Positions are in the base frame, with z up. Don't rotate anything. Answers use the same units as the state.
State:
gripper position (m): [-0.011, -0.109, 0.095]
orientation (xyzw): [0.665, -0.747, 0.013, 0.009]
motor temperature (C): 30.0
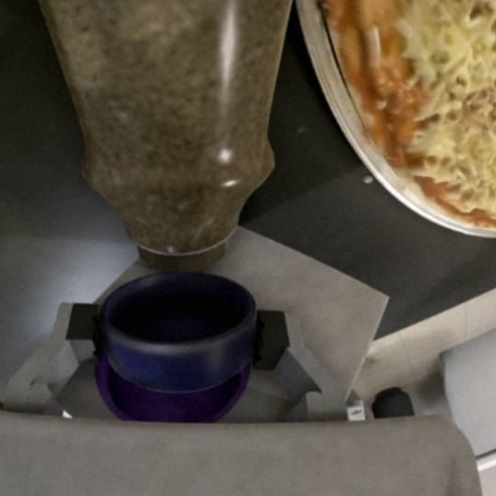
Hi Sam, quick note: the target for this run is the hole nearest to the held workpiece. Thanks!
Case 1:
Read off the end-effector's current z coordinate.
0.095 m

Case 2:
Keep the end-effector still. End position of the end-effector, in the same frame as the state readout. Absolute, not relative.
[-0.011, -0.109, 0.095]
